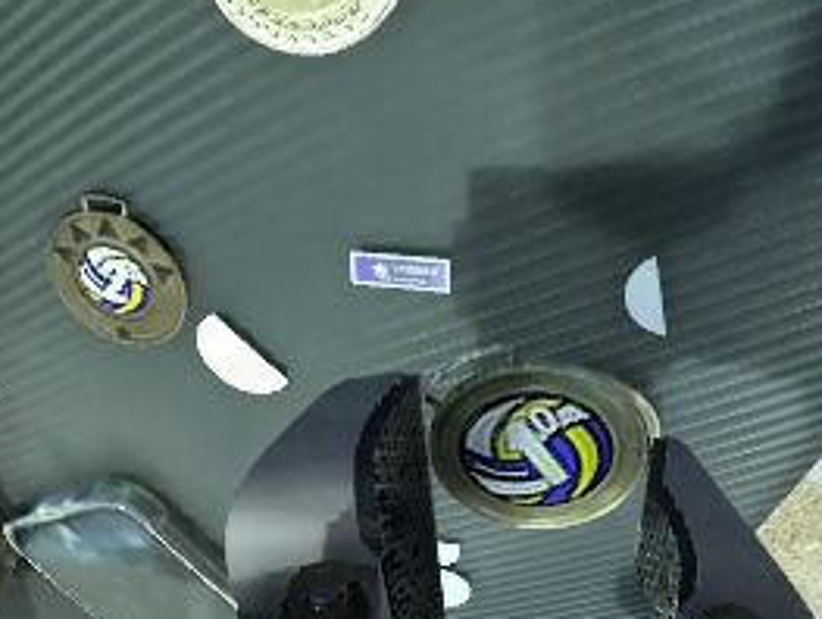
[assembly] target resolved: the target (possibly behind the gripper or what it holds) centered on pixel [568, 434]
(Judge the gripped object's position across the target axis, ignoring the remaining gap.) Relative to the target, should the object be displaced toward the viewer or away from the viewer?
Away from the viewer

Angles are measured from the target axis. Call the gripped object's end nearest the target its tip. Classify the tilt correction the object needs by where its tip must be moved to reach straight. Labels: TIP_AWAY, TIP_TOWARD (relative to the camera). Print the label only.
TIP_TOWARD

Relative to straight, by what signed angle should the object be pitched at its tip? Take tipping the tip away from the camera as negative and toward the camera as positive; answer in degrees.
+5°

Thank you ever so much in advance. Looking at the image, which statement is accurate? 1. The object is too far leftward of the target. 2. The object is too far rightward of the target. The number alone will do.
1
